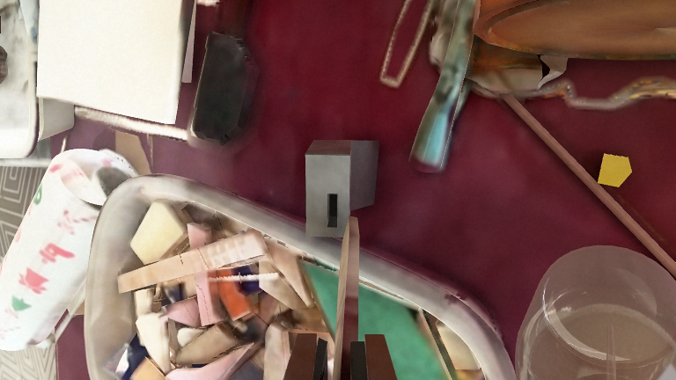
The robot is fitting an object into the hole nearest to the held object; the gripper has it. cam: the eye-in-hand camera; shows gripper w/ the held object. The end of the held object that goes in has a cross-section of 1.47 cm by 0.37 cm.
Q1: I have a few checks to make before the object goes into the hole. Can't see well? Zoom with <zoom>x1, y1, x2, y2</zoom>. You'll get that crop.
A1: <zoom>290, 140, 430, 280</zoom>
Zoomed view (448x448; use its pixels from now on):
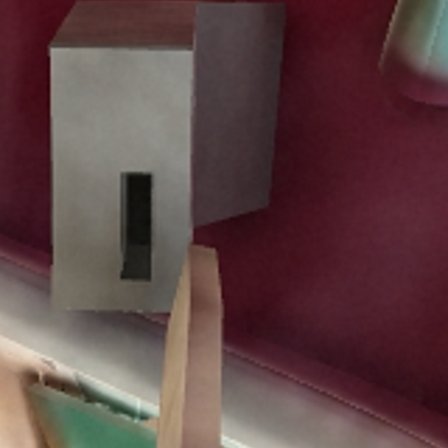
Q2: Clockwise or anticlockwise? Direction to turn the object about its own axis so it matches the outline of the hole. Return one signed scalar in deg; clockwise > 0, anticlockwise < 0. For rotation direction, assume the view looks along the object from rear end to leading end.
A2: -12.6
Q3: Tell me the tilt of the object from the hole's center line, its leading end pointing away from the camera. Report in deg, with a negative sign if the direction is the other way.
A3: -0.8
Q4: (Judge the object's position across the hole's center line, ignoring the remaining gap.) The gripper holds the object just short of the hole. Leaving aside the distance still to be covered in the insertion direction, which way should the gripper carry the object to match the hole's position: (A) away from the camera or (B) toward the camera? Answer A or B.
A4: B
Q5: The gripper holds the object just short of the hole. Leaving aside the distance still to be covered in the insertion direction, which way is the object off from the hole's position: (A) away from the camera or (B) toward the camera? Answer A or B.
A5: A
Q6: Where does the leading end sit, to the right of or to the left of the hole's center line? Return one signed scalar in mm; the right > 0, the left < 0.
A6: +8.3
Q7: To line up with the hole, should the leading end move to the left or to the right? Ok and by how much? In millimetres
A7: 8.3 mm left
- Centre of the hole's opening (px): [136, 227]
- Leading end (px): [191, 288]
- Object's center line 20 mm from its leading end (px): [189, 349]
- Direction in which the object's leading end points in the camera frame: [0.04, -0.27, 0.96]
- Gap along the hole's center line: 6.7 mm
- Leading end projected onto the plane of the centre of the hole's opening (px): [191, 271]
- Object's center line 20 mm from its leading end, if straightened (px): [189, 347]
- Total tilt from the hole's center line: 0.8°
